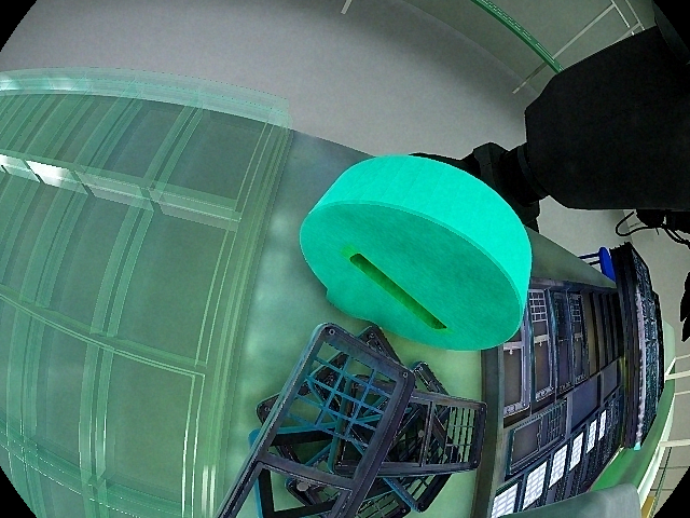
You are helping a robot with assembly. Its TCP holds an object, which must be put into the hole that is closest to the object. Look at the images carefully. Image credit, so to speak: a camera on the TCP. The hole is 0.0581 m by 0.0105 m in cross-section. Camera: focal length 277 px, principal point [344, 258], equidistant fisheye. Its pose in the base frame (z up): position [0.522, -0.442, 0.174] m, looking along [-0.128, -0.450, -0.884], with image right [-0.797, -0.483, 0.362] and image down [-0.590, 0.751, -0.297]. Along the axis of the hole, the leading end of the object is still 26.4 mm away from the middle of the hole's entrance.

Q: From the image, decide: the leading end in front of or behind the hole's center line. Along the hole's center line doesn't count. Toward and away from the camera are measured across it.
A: behind
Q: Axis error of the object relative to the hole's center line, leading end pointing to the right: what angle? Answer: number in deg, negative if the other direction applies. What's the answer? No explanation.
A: -5
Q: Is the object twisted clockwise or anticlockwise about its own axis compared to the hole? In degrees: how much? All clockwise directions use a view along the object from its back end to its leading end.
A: clockwise, 1°
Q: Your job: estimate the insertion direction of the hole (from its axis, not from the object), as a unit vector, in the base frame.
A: [0.00, -1.00, 0.00]
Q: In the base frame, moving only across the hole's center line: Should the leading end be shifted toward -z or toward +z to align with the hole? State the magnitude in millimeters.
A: +z, 4.8 mm
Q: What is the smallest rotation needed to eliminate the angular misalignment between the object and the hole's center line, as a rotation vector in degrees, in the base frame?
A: [-3, 0, -4]
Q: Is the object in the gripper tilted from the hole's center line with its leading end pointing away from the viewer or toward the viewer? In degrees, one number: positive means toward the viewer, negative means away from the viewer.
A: -1
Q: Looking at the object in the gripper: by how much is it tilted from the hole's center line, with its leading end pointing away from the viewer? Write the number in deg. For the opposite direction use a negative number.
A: 1
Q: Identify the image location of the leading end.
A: [373, 349]
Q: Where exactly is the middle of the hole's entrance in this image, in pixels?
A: [401, 295]
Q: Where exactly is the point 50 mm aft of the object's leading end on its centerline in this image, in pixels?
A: [324, 454]
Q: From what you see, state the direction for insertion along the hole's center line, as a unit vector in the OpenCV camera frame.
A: [0.48, -0.75, 0.45]
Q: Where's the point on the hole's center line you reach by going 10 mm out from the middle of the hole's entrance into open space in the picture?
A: [391, 314]
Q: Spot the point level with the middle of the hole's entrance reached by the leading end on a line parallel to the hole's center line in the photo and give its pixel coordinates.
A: [398, 300]
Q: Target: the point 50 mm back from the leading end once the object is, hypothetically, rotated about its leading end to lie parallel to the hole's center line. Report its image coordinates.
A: [315, 450]
